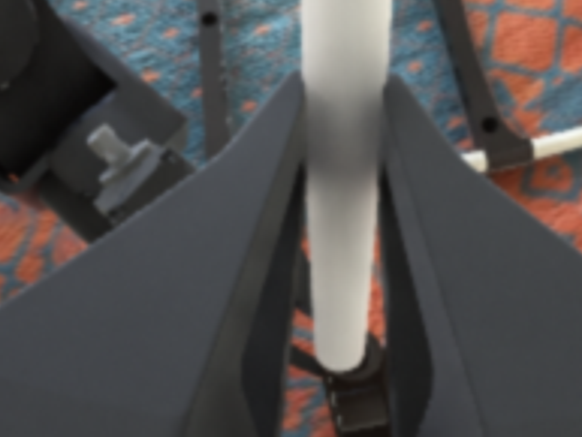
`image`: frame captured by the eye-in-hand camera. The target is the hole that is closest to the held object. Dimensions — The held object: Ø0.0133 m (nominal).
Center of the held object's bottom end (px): (339, 350)
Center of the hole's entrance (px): (351, 353)
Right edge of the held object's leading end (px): (364, 350)
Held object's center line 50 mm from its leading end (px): (341, 262)
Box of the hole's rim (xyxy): [329, 333, 373, 373]
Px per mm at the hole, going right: 3.2
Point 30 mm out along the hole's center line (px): (356, 350)
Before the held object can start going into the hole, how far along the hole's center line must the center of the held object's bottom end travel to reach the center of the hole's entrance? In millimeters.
Can't tell exactly when looking along the axis: about 9 to 32 mm. A look from the side would settle it.
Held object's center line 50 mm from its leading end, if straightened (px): (346, 342)
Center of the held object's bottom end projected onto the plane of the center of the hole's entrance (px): (337, 353)
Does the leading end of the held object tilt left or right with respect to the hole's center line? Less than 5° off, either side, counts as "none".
none
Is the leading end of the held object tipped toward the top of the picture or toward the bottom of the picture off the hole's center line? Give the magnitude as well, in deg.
Down, 22°
